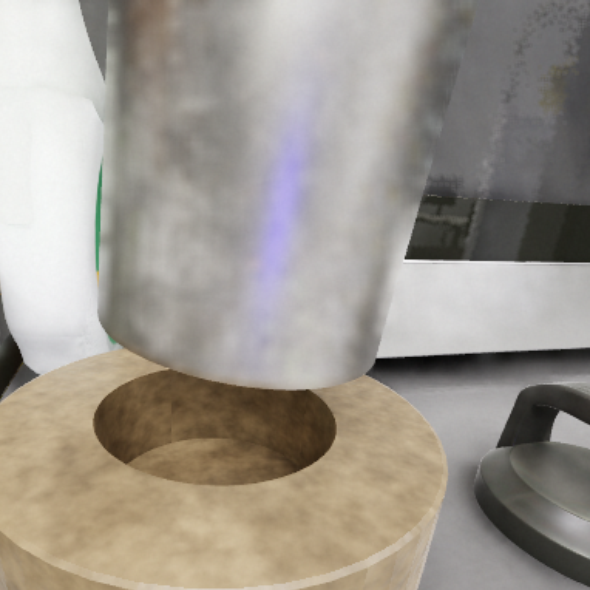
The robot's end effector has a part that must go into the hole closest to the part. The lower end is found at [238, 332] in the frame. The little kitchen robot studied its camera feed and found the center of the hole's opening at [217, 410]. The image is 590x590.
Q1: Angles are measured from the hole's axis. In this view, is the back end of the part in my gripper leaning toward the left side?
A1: No
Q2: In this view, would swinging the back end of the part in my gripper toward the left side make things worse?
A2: No
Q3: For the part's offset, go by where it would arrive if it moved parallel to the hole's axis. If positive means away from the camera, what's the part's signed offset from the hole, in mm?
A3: -8.8 mm
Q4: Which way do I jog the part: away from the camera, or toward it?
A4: away
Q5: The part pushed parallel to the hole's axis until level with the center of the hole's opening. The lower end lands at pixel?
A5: [233, 425]
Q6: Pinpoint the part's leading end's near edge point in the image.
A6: [239, 389]
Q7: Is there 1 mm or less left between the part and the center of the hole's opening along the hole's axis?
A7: no
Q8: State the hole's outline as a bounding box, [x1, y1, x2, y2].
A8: [93, 365, 336, 485]
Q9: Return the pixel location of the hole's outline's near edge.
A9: [211, 485]
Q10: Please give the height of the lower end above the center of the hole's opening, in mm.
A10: 29.9
